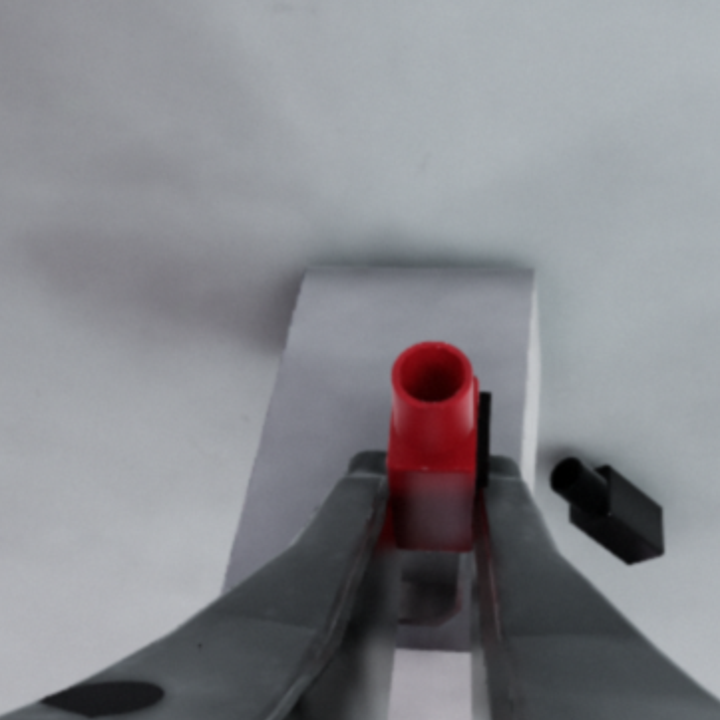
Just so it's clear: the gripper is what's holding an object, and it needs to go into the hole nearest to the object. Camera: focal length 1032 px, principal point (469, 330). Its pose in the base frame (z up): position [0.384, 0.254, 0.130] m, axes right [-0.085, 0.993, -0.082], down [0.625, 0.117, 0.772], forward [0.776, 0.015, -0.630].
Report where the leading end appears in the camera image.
(442, 505)

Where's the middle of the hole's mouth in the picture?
(412, 570)

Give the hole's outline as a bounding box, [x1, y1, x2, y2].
[359, 523, 463, 620]

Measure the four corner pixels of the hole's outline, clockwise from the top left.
(375, 523), (463, 526), (453, 620), (359, 615)

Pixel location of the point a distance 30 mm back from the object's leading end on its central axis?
(439, 389)

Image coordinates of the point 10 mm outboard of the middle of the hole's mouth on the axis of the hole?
(403, 537)

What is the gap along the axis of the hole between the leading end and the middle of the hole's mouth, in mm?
15 mm

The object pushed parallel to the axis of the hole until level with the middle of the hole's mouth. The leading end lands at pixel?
(453, 557)

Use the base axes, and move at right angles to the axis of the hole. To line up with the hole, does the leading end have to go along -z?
no

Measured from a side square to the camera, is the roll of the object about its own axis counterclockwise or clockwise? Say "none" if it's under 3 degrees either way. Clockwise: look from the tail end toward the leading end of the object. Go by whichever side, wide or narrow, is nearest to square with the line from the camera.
clockwise

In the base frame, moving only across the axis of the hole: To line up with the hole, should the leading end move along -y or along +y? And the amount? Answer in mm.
-y, 6 mm

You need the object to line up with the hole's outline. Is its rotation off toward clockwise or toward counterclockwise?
It's off toward counterclockwise.

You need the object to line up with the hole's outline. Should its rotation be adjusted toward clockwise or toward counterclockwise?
It should be adjusted toward clockwise.

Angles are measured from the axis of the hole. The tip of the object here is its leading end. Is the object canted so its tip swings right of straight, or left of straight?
Left

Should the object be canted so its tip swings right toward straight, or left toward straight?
Right

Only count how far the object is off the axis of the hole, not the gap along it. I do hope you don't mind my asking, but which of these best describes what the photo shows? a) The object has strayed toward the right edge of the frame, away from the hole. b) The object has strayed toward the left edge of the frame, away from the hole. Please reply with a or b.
a

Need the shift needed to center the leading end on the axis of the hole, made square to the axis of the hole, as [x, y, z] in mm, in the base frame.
[1.0, -5.8, 2.2]

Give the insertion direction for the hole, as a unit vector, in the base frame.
[0.99, 0.17, 0.00]

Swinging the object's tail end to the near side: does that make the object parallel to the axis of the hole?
no

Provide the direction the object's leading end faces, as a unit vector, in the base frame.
[1.00, 0.07, -0.06]
